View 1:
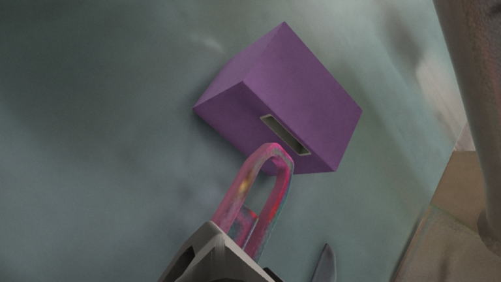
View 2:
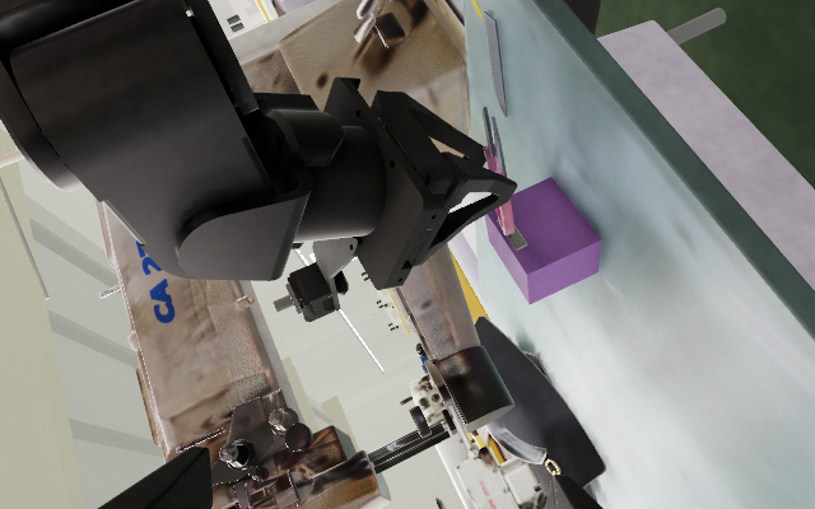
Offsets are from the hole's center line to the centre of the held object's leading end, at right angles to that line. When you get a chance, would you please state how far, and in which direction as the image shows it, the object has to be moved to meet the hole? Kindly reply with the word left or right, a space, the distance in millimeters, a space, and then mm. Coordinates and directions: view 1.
left 1.5 mm
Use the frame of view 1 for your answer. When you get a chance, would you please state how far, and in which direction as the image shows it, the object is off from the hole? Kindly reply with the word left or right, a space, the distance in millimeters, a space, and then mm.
right 1.5 mm
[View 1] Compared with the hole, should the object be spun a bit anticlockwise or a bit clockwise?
anticlockwise
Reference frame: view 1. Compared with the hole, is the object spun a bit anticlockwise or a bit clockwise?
clockwise
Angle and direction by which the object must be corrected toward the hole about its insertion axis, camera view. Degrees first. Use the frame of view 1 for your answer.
10° counterclockwise
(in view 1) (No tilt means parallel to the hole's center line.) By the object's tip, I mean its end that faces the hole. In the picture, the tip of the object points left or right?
left
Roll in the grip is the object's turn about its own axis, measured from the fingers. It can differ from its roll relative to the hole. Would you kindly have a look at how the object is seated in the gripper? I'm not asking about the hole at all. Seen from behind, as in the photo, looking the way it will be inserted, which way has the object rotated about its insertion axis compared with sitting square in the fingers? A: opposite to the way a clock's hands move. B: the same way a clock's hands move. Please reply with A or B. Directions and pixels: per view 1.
B
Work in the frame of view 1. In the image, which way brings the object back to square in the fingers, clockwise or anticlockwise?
anticlockwise
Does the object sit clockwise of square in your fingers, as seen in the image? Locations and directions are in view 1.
Yes
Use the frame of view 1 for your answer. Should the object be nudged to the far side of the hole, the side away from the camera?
Yes
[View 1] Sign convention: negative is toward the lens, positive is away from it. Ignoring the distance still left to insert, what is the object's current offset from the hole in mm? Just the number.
-3.4
